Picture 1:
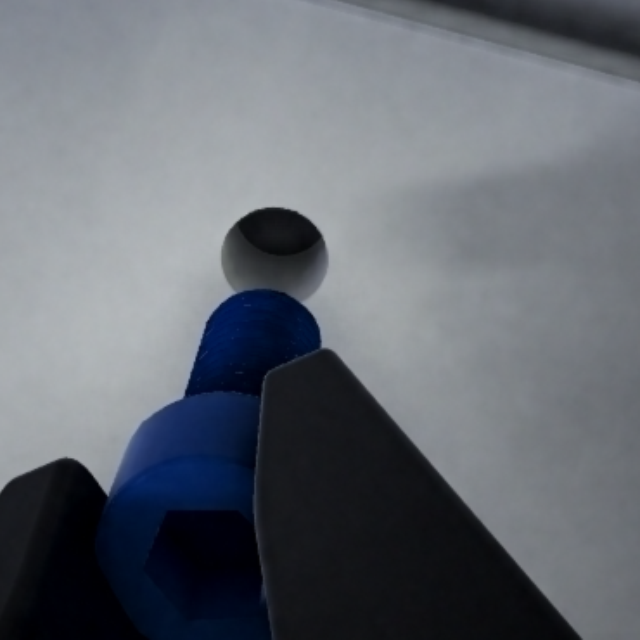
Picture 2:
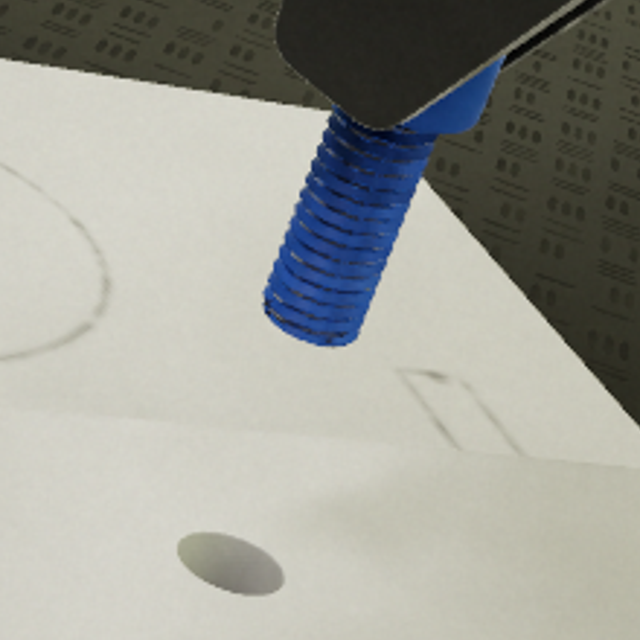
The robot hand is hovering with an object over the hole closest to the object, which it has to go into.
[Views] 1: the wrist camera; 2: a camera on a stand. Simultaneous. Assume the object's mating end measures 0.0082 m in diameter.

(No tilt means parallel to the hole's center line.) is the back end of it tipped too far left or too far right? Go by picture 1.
left
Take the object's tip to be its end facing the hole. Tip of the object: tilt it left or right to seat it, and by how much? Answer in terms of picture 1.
Left by 2°
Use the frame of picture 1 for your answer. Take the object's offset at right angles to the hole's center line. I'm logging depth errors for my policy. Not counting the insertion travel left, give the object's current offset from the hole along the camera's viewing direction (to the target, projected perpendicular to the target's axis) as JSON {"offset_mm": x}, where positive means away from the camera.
{"offset_mm": -1.6}
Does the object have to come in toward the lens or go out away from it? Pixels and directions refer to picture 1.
out
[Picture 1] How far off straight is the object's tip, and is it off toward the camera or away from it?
4°, toward the camera
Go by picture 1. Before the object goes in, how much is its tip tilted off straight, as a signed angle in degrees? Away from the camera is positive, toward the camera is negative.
-4°
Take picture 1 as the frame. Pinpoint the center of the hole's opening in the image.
[274, 258]
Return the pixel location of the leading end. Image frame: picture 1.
[263, 338]
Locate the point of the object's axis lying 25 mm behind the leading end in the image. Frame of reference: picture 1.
[219, 531]
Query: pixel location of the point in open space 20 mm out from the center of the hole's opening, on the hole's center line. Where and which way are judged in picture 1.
[260, 348]
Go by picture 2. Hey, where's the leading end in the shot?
[309, 317]
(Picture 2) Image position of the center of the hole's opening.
[231, 562]
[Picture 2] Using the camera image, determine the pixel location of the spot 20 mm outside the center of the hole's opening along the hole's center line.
[309, 351]
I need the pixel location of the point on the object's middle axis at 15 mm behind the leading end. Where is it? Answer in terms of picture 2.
[373, 152]
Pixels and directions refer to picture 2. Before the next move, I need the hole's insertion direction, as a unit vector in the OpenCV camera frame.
[-0.31, 0.85, 0.43]
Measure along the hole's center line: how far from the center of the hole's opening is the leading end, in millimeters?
22.1 mm
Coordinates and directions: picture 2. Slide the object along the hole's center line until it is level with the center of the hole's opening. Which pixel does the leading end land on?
[223, 550]
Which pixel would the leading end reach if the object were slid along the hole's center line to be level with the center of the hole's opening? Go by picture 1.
[278, 241]
